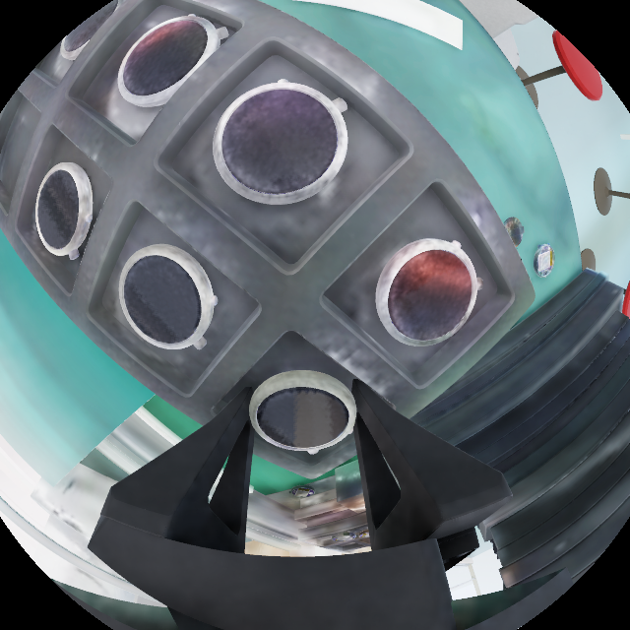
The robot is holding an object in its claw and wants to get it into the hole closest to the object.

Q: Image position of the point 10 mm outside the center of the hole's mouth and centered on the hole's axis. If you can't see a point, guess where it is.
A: (302, 431)
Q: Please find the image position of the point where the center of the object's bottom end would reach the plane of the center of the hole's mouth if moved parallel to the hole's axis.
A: (302, 407)
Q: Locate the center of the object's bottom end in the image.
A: (302, 408)
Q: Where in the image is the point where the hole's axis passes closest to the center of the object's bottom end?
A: (302, 416)
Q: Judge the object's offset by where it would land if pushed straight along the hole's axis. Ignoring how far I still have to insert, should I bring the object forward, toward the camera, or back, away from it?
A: I should bring it back.
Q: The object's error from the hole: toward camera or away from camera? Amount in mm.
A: Toward camera, 5 mm.
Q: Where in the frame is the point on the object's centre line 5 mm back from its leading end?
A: (302, 416)
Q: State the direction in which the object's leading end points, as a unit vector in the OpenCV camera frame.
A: [-0.03, -0.41, 0.91]
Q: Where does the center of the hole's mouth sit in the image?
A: (302, 415)
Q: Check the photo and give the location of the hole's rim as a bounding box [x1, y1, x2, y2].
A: [207, 326, 398, 467]
